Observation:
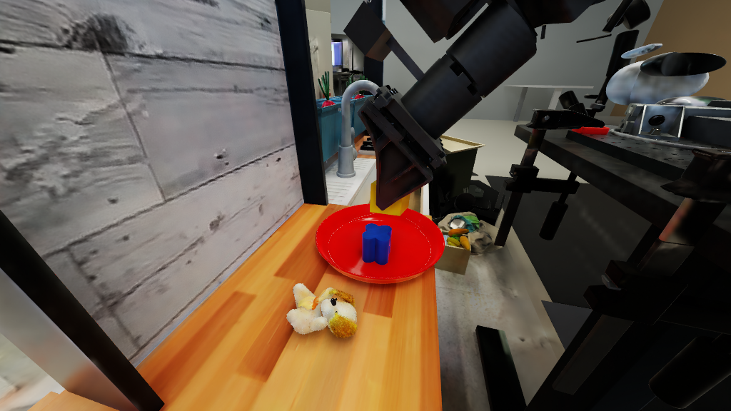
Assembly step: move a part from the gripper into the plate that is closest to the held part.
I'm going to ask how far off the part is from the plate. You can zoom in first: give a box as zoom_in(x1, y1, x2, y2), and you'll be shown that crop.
zoom_in(270, 110, 550, 390)
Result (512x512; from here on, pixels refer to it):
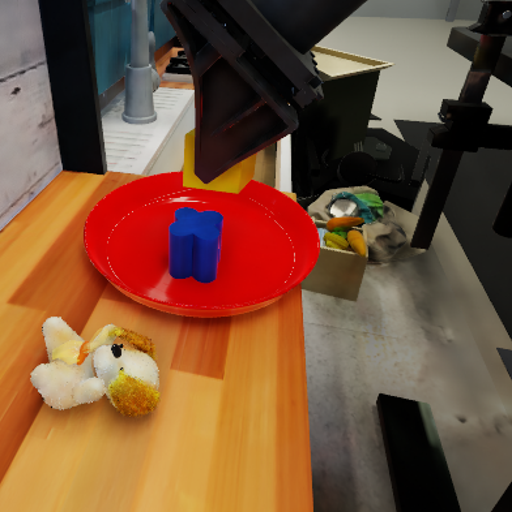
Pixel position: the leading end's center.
(219, 181)
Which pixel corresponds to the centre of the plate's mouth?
(200, 223)
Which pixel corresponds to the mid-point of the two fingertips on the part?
(202, 169)
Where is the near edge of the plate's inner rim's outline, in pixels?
(193, 305)
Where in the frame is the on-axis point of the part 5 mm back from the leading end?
(219, 175)
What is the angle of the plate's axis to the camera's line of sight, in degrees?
56 degrees
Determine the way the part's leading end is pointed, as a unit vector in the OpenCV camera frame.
[-0.02, 0.88, 0.48]
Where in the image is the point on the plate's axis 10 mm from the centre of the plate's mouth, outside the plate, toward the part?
(200, 212)
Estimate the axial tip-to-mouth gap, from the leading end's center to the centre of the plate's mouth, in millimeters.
44 mm
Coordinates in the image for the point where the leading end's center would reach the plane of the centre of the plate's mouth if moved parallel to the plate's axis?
(215, 232)
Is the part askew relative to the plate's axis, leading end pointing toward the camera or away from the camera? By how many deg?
away, 1 degree
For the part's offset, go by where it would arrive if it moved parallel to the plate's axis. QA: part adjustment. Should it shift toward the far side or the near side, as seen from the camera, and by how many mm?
Far side, 11 mm
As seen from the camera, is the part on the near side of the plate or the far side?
near
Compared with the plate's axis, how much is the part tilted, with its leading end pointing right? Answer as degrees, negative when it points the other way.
-1
